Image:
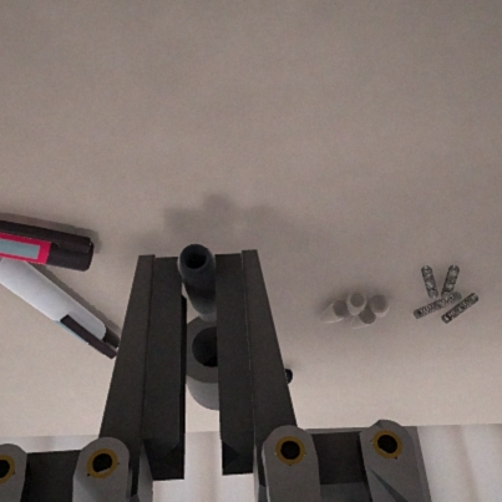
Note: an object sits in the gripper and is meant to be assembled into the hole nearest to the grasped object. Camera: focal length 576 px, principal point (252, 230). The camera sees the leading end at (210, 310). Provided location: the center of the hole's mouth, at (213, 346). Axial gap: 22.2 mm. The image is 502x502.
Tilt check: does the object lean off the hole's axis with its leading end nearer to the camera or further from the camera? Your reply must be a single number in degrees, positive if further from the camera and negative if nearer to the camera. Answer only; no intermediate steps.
9
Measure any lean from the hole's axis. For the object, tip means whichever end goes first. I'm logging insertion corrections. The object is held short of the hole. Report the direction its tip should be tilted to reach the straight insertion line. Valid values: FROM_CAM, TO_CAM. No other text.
TO_CAM
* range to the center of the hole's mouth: 22.0 cm
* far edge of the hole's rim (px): (208, 327)
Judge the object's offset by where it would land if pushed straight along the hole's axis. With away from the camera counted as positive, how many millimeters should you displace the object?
-4 mm
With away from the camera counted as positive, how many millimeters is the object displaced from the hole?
4 mm
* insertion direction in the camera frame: [0.03, 0.55, 0.84]
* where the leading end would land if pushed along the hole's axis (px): (215, 336)
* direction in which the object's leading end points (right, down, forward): [0.01, 0.41, 0.91]
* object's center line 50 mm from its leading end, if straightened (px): (193, 231)
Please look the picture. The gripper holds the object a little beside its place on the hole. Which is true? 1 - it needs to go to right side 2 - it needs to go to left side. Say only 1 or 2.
2
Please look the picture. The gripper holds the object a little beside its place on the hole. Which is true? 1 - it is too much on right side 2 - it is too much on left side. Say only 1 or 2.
1
